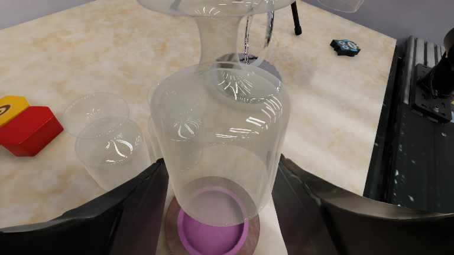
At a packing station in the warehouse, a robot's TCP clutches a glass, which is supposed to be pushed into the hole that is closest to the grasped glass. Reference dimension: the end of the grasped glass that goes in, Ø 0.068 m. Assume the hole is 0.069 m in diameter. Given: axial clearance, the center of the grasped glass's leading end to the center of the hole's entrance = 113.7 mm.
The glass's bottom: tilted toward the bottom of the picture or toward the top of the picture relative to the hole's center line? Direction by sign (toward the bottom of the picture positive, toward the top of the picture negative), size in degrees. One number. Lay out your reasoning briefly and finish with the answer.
Bottom at (223, 177)
50 mm back along its center line: (221, 123)
If it were straight, that would be at (236, 137)
The difference has a component of 14.9 px toward the top of the picture
At about 1.51 px/mm, that's 14.9 / 1.51 = 9.9 mm
Its tail end leans asin(9.9 / 50) = 11° that way, so its bottom points toward the bottom of the picture
=> 11
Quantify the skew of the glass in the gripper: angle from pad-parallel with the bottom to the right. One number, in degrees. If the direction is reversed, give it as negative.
-1
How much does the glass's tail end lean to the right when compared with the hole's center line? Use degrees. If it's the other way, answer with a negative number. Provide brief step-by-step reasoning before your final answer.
Bottom at (223, 177)
50 mm back along its center line: (221, 123)
If it were straight, that would be at (236, 137)
The difference has a component of 14.4 px to the left
At about 1.88 px/mm, that's 14.4 / 1.88 = 7.7 mm
Its tail end leans asin(7.7 / 50) = 9° that way, so its bottom points to the right
=> -9
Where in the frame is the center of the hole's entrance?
(213, 220)
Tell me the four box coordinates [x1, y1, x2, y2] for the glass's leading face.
[173, 143, 272, 226]
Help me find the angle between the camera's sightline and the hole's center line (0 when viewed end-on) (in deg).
15 deg
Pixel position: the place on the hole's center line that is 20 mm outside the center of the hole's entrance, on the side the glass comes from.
(215, 215)
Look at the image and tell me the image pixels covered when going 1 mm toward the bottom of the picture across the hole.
0.9
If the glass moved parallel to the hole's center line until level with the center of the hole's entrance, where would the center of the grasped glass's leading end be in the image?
(209, 220)
